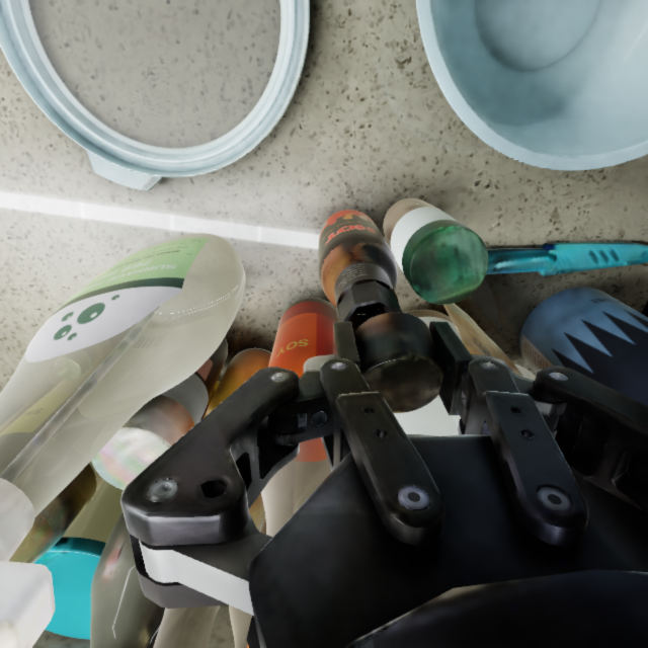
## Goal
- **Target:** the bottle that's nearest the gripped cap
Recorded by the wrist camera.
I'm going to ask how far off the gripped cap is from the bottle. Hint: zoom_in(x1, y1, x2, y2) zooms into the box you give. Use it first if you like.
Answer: zoom_in(300, 280, 440, 420)
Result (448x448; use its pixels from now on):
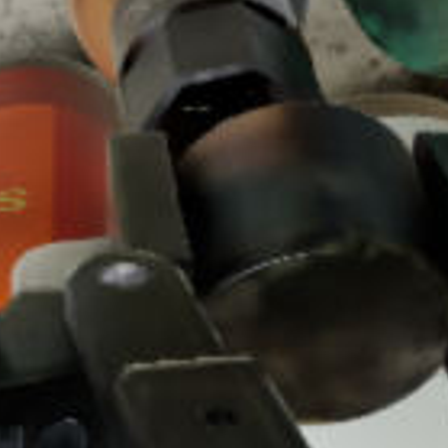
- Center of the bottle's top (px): (234, 155)
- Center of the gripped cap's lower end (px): (289, 198)
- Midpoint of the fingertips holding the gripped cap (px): (281, 198)
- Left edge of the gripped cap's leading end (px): (165, 227)
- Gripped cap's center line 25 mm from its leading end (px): (318, 347)
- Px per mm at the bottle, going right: 7.5
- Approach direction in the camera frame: [-0.01, -0.44, 0.90]
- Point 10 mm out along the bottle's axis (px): (244, 190)
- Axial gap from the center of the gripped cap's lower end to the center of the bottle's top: 5.3 mm
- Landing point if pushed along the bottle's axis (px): (283, 180)
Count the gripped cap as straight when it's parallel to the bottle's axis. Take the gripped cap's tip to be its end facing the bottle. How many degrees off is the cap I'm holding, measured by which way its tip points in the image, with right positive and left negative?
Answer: 4°
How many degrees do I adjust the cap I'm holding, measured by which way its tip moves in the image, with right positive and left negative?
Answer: -4°
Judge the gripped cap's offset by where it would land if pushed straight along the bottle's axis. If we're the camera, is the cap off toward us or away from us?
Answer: away from us
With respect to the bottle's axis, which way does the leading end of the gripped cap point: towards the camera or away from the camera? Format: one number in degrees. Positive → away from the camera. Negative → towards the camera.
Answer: -15
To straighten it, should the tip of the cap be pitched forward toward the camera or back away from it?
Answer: The tip should be pitched back away from the camera.
